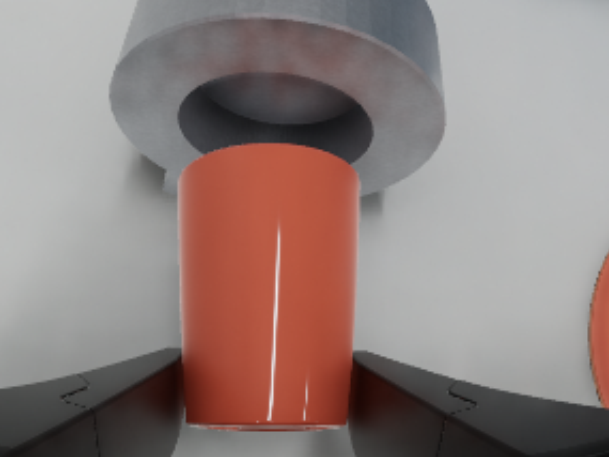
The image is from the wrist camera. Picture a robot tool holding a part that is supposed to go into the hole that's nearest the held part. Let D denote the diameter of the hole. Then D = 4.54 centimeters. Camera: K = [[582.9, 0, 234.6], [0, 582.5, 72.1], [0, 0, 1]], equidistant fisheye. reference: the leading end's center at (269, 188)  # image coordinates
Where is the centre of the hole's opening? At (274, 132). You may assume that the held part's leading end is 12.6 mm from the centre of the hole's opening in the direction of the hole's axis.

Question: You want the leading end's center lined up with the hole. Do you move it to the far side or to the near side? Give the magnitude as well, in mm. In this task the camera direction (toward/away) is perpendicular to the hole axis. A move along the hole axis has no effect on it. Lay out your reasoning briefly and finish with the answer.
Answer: Leading end at (269, 188), hole at (274, 132)
Gap along the axis ≈ 12.6 mm
Pushed straight in, it lands at (274, 140)
Its miss has a component of 8.3 px to the far side
Scale that way ≈ 2.22 px/mm
Offset = 8.3 / 2.22 = 3.7 mm
=> Near side, 3.7 mm
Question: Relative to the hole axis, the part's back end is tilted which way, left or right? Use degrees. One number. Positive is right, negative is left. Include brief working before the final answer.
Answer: Leading end at (269, 188)
50 mm back along its center line: (266, 413)
If it were straight, that would be at (240, 411)
The difference has a component of 25.9 px right
At about 5.18 px/mm, that's 25.9 / 5.18 = 5.0 mm
Its back end leans asin(5.0 / 50) = 6° that way, so its leading end points left
=> 6
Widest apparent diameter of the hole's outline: 195 px
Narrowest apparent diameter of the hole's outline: 105 px
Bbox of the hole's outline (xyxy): [178, 72, 373, 178]
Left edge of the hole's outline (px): (178, 121)
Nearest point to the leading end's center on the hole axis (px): (269, 180)
